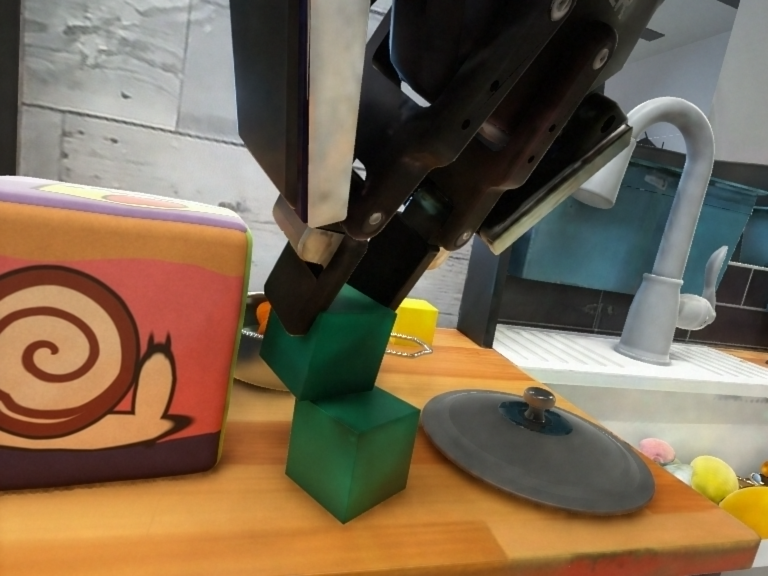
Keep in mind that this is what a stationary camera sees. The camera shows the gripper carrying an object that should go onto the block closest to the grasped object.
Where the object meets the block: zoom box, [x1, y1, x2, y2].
[140, 176, 540, 576]
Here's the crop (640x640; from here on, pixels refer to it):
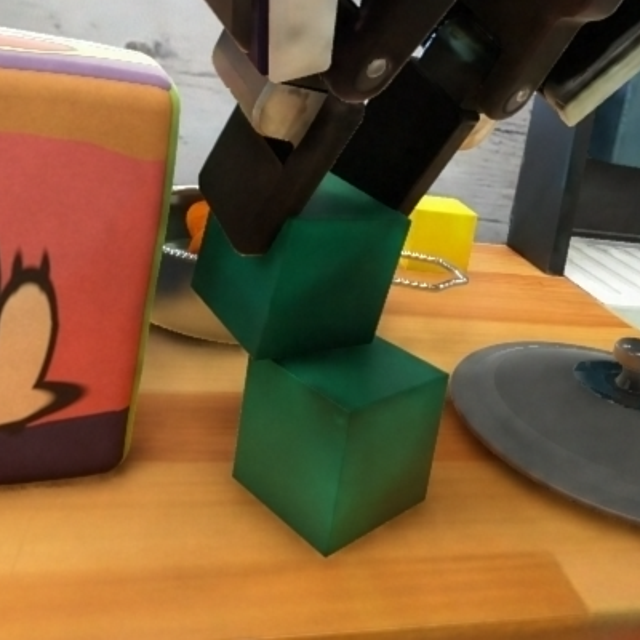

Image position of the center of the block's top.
[351, 359]

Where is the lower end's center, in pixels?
[280, 315]

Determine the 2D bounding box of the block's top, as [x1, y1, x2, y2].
[248, 320, 451, 411]

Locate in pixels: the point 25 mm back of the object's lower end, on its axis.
[310, 209]

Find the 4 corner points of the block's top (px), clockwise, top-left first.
[248, 345], [351, 320], [451, 373], [350, 411]

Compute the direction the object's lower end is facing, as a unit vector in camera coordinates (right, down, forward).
[-0.29, 0.92, 0.25]

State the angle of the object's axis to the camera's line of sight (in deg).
62°

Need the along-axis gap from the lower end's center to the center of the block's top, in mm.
3.1 mm

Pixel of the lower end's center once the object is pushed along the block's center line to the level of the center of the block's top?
[278, 329]

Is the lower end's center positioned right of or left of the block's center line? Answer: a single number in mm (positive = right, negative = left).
-15.8

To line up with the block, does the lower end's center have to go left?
no

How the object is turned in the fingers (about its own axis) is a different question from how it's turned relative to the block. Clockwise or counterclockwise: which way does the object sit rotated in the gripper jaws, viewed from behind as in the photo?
Clockwise

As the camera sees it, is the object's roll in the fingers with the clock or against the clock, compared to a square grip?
with the clock

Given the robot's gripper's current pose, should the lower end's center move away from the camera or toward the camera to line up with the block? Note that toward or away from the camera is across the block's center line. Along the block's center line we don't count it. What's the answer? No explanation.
toward

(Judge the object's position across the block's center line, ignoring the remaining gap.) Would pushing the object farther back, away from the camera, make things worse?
Yes

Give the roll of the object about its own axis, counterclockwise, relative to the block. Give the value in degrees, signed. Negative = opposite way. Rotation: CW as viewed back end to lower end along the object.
-7

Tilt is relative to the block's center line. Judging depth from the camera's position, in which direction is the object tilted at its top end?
Toward the camera's position

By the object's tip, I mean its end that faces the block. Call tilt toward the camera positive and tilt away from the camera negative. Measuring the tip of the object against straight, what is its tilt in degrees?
-6°
